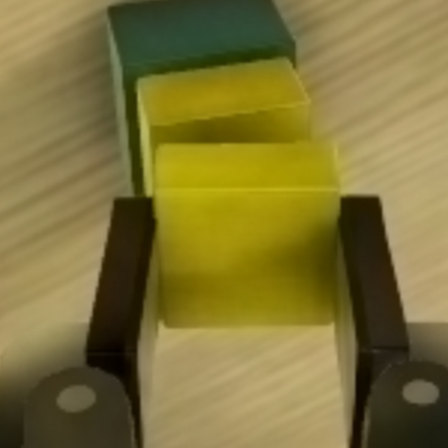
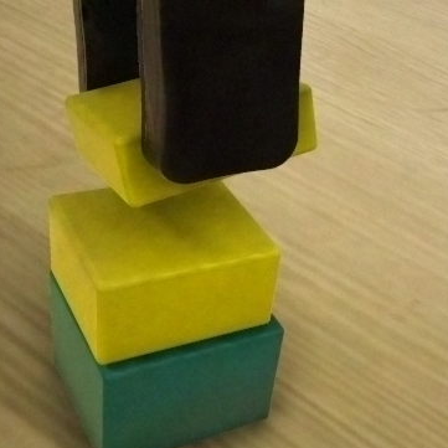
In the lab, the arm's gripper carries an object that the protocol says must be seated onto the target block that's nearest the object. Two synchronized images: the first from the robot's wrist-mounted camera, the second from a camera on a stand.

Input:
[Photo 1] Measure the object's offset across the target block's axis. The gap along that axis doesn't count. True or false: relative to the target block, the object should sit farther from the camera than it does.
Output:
True

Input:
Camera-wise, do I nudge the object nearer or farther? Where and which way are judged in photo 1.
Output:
farther

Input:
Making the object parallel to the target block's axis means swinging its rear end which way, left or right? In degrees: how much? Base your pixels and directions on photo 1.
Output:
15° right

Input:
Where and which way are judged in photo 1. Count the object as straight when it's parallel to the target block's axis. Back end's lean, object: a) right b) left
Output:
b

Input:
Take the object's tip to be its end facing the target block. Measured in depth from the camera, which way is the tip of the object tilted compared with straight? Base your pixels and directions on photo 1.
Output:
Toward the camera

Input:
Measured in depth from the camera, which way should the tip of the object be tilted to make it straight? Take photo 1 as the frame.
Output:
Away from the camera
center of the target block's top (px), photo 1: (235, 193)
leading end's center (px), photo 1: (247, 212)
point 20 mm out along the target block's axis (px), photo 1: (261, 265)
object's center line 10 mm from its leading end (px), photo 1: (247, 259)
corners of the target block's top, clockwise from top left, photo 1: (148, 126), (313, 101), (314, 254), (160, 281)
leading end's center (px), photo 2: (195, 154)
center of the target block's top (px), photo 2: (164, 221)
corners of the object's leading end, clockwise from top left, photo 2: (78, 158), (244, 110), (321, 150), (131, 211)
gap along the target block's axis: 12.2 mm
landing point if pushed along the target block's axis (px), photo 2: (190, 215)
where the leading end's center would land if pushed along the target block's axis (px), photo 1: (232, 170)

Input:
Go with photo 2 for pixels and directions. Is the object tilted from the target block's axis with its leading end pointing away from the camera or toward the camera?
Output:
toward

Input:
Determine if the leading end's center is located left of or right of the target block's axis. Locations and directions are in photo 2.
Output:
right

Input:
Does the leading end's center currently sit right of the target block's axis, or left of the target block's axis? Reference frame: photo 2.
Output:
right
